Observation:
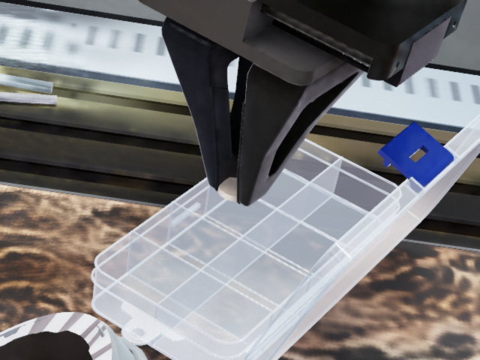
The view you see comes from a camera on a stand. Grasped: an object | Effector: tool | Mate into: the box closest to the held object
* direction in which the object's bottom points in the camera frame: [-0.18, 0.80, 0.57]
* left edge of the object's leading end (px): [217, 191]
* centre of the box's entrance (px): [224, 205]
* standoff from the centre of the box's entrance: 2 mm
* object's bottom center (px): [232, 194]
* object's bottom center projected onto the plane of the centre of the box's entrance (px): [231, 198]
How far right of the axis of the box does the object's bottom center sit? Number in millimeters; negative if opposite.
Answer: 2
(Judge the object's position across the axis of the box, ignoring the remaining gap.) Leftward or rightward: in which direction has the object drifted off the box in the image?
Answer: Rightward
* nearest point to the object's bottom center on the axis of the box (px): [225, 201]
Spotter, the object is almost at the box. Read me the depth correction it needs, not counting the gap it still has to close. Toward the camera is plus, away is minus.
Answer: +6 mm
